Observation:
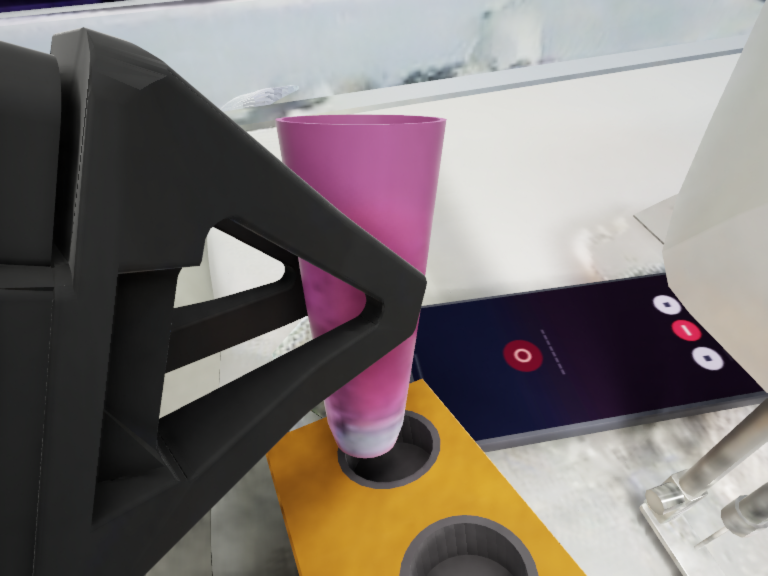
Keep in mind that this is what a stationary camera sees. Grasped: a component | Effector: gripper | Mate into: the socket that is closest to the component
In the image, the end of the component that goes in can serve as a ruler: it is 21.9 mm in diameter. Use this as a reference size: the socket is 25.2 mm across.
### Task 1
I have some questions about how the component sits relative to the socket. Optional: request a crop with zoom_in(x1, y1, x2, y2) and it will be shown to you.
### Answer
zoom_in(150, 130, 540, 520)
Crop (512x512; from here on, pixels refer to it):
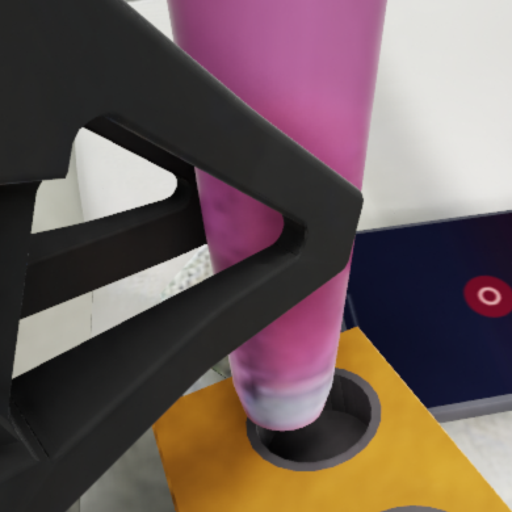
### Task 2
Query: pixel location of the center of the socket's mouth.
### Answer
[313, 414]
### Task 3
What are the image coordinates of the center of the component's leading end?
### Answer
[283, 403]
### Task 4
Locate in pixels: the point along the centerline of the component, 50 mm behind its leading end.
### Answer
[280, 183]
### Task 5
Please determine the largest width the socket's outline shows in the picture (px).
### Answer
118 px
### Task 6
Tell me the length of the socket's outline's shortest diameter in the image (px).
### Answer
88 px
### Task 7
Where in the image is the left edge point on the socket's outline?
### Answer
[255, 427]
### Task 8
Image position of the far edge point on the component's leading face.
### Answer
[278, 377]
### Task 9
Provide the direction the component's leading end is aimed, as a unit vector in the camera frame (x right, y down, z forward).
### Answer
[0.00, 0.92, 0.38]
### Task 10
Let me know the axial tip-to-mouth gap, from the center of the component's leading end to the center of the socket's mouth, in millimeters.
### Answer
4.5 mm
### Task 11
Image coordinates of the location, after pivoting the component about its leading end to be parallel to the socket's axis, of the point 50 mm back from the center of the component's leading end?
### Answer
[237, 198]
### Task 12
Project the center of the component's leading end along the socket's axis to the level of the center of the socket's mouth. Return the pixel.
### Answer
[286, 418]
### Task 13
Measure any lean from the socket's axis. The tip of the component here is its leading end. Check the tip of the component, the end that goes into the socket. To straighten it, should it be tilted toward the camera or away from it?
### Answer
Away from it
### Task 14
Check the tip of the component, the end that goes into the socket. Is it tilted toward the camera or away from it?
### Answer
Toward the camera
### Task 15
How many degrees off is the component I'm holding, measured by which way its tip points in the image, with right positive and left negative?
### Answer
-9°
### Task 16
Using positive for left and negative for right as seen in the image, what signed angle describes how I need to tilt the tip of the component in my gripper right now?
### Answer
-9°
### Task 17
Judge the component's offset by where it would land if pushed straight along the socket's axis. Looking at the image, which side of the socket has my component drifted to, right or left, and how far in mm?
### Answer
Left, 5.7 mm
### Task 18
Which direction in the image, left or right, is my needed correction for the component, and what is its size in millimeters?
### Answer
Right, 5.7 mm
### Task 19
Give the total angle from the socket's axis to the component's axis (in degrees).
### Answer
10°
